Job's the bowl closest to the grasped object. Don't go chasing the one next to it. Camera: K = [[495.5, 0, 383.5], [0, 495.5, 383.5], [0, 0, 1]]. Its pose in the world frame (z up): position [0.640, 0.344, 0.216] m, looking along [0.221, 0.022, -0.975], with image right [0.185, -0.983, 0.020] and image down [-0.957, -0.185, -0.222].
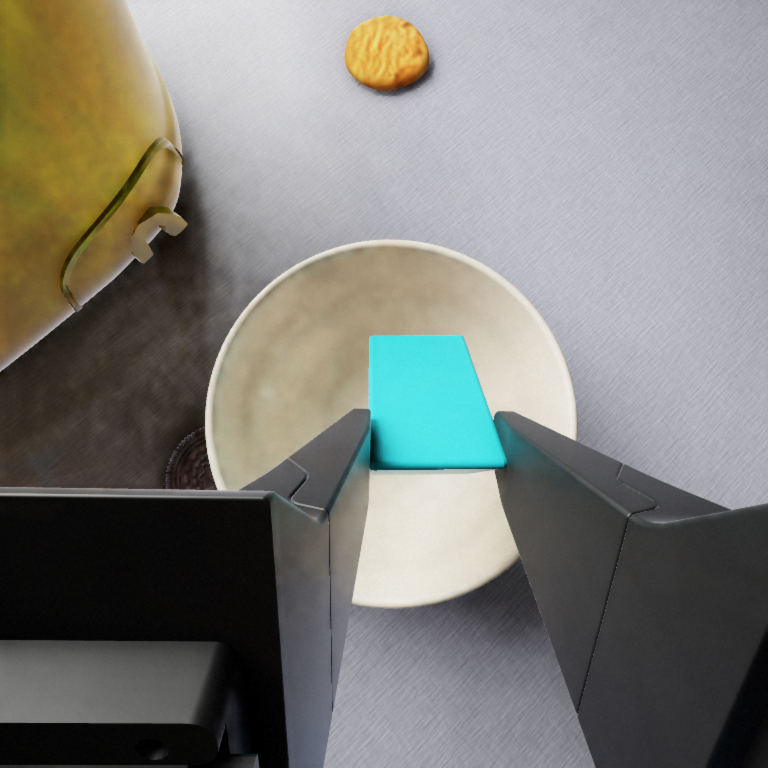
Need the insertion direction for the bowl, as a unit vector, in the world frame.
[0.00, 0.00, -1.00]

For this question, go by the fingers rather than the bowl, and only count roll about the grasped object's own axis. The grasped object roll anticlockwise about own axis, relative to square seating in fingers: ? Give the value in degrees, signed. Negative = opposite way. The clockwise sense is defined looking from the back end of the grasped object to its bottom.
1.7

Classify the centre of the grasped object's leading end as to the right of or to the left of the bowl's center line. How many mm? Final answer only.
7.0 mm right

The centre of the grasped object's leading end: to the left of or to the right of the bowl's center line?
Right

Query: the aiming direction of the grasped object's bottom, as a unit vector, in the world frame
[0.00, 0.00, -1.00]

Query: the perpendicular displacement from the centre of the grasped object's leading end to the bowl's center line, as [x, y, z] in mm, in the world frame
[-0.4, 7.0, 0.0]

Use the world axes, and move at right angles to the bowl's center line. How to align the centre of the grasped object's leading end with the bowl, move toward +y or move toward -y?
+y

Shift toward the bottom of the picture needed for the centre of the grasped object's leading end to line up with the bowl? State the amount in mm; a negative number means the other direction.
-0.9

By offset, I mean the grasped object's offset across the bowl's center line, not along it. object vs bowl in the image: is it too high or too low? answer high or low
low
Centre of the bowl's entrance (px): (392, 408)
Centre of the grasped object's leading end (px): (418, 403)
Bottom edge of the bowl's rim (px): (393, 600)
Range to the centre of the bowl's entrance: 15.8 cm
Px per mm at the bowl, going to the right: 3.1
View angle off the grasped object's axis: 11.9°
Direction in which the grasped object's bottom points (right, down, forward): [-0.02, 0.23, 0.97]

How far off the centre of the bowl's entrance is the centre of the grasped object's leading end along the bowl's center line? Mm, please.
Can't tell exactly from nearly end-on: about 2 to 18 mm. A look from the side would help.
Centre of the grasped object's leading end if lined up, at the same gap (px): (394, 400)
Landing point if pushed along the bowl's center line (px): (414, 411)
